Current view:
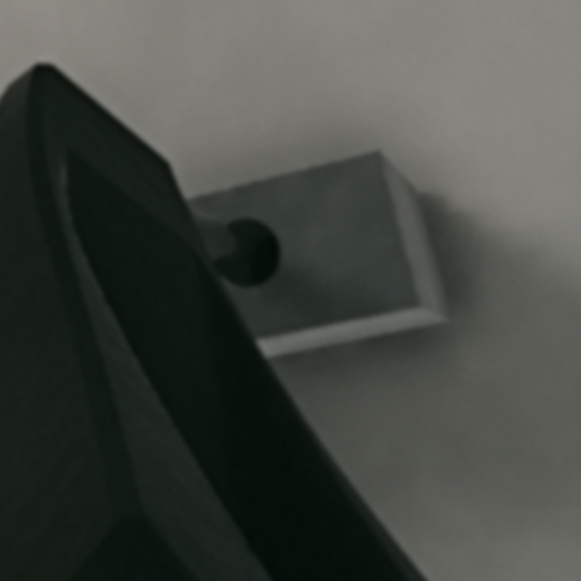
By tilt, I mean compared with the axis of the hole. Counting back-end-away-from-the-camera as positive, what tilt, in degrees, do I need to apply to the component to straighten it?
-12 degrees
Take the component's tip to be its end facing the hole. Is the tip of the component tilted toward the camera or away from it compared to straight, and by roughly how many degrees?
Toward the camera, 12°
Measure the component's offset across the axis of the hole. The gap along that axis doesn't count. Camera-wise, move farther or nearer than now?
Nearer
